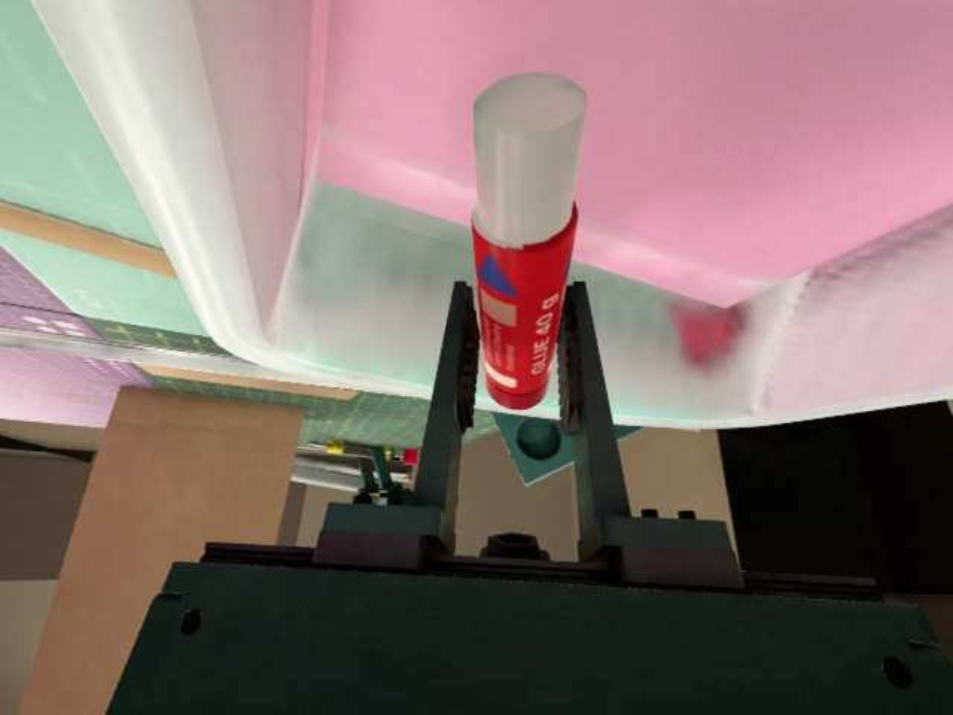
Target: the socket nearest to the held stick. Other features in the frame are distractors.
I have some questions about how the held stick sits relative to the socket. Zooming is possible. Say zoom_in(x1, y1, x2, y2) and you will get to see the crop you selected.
zoom_in(330, 140, 720, 530)
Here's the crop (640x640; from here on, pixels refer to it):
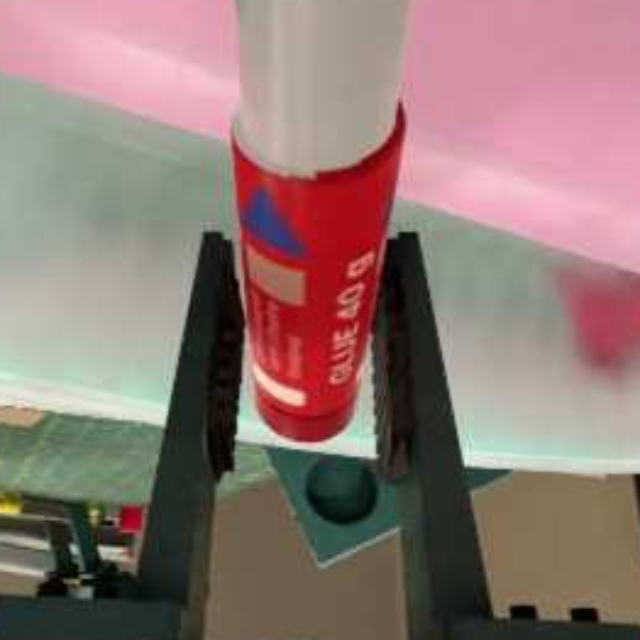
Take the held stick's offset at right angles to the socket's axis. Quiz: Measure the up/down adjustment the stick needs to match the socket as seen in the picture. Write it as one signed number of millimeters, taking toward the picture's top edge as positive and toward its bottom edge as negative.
-5 mm
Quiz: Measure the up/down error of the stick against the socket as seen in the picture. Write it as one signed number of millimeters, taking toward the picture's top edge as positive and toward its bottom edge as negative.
+5 mm
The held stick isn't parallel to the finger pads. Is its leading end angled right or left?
right
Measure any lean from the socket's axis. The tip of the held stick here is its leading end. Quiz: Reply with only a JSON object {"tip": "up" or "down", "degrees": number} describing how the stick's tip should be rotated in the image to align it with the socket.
{"tip": "up", "degrees": 12}
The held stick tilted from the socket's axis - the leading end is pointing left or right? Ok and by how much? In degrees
1° left
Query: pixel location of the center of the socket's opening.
(340, 486)
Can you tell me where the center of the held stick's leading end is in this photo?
(304, 396)
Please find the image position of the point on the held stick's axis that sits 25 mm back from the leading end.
(301, 343)
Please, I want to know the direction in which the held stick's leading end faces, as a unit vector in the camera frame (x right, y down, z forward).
[0.11, 0.55, 0.83]
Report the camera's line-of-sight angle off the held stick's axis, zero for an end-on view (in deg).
30
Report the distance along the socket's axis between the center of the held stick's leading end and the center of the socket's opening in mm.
Hard to tell when looking along the axis: roughly 80 to 109 mm. A look from the side would settle it.
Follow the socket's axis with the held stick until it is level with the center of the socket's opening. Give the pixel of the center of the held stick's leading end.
(314, 474)
